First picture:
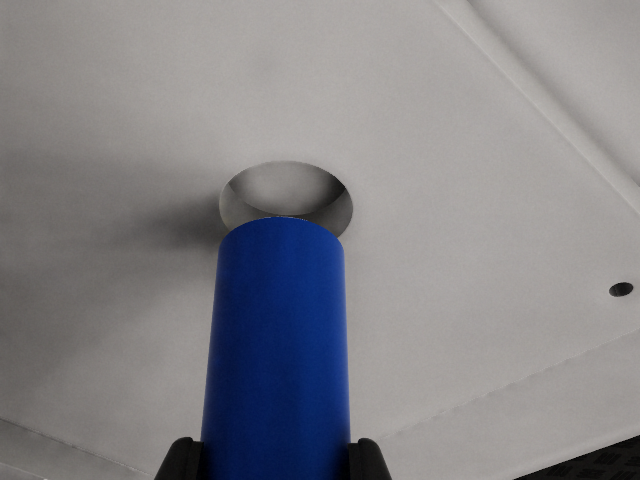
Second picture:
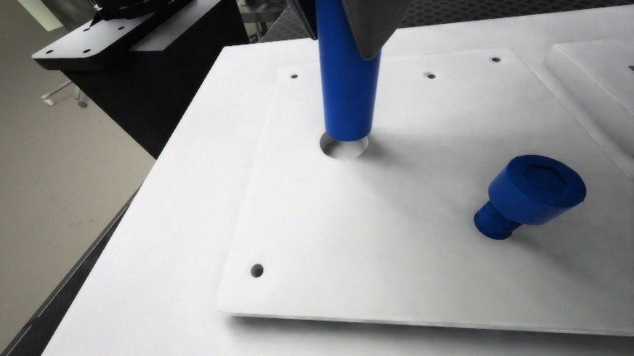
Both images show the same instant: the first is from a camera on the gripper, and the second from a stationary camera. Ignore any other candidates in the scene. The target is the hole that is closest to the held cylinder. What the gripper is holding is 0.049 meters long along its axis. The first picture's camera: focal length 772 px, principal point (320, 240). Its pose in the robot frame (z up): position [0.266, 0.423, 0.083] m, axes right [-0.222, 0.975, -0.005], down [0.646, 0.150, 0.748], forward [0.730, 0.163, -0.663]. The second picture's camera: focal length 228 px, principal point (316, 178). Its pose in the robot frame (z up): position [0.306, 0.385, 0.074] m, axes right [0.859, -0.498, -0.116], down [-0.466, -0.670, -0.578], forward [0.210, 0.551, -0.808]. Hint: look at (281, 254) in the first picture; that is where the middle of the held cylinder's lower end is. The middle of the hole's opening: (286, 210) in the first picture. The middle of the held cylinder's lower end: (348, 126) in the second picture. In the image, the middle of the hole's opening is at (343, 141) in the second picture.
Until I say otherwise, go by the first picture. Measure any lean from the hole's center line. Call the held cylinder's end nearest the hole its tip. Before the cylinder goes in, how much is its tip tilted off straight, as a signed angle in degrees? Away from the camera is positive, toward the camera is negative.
-3°
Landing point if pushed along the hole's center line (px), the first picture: (283, 220)
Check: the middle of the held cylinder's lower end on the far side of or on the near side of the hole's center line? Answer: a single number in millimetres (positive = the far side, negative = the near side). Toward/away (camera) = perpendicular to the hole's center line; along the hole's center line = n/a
2.0
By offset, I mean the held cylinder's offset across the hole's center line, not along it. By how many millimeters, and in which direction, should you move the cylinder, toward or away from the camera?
2.0 mm toward the camera
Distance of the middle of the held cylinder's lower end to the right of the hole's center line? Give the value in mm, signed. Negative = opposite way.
-0.3
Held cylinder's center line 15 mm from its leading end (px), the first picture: (278, 359)
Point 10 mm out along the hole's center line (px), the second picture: (342, 119)
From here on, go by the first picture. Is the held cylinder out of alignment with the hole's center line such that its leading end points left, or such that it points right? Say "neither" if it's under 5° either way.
neither
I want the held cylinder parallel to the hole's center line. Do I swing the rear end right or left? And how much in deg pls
1° left
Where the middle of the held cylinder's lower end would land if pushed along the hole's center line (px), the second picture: (348, 138)
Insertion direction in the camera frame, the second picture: [0.12, 0.58, 0.81]
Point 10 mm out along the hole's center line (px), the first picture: (283, 270)
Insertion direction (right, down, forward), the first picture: [0.00, -0.75, 0.66]
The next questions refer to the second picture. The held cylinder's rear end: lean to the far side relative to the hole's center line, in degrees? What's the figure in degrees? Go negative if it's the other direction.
3
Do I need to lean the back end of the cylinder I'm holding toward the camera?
Yes.
